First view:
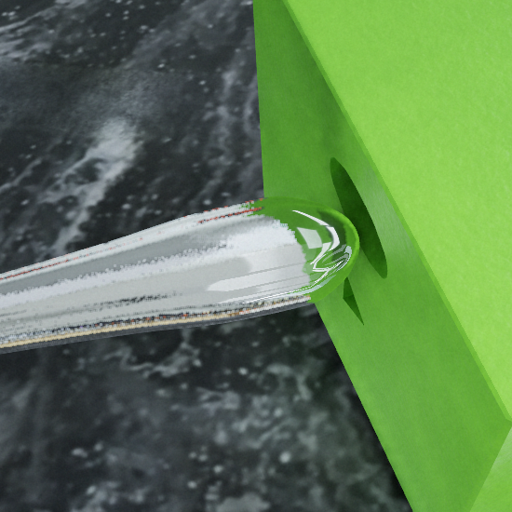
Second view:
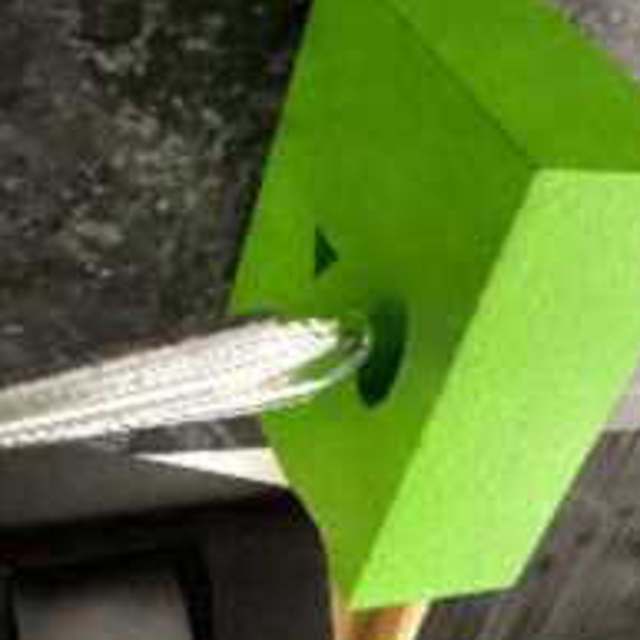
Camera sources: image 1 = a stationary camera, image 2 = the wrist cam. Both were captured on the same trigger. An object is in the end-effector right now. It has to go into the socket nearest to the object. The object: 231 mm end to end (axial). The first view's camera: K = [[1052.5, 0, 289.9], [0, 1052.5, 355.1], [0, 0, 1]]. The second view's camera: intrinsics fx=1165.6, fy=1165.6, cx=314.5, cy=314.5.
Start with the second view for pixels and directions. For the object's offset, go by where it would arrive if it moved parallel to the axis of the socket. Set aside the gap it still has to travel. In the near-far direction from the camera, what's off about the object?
It's too far from the camera.
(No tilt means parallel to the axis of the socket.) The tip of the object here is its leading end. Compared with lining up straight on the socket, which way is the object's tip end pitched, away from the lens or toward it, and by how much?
Away from the lens, 8°
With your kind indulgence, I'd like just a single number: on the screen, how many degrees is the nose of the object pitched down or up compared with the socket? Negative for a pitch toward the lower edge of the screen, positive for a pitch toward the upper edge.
+7°
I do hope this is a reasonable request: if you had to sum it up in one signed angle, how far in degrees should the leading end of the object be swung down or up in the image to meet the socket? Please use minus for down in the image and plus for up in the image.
-7°
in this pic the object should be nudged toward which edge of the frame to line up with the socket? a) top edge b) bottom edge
b
